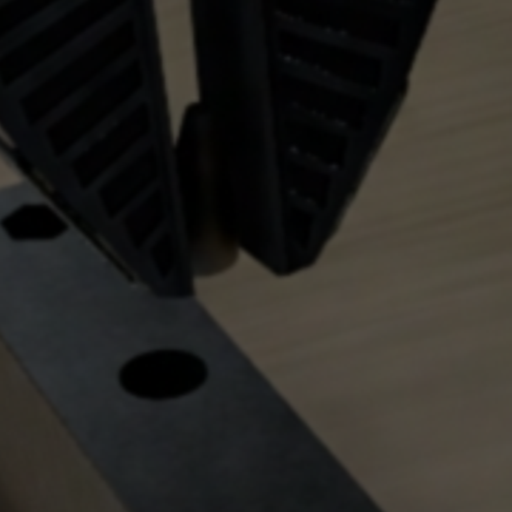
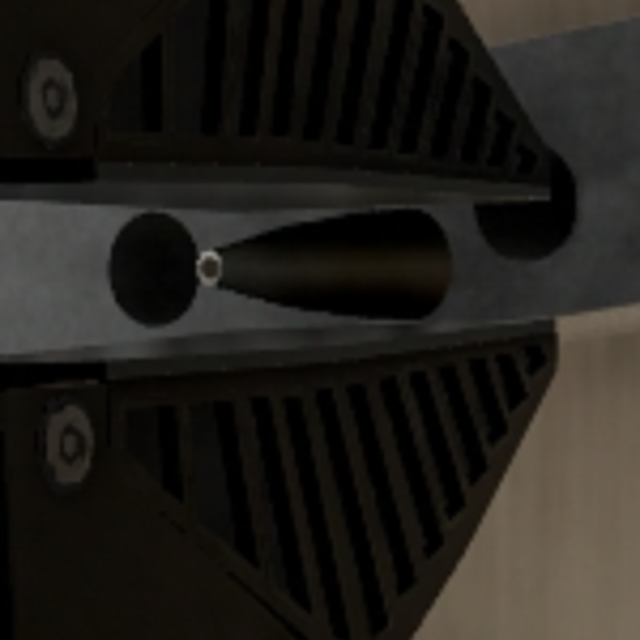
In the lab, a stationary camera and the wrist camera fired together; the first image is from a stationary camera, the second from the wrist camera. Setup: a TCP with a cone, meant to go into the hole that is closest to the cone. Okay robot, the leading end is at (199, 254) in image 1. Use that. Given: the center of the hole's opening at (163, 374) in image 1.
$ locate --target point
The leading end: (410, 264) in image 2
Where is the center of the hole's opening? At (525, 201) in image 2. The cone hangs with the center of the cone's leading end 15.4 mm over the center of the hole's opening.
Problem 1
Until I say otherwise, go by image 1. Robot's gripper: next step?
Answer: Swing the cone's rear end 5° away from the viewer, pivoting on its leading end. Move the cone 5 mm to the left and 2 mm toward the viewer. Then slide it straight in.
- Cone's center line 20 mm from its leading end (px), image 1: (196, 108)
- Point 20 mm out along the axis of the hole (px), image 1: (152, 231)
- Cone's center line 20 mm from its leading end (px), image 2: (210, 268)
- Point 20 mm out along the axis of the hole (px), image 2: (366, 195)
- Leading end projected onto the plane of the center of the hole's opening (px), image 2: (529, 264)
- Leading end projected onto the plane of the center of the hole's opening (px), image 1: (206, 363)
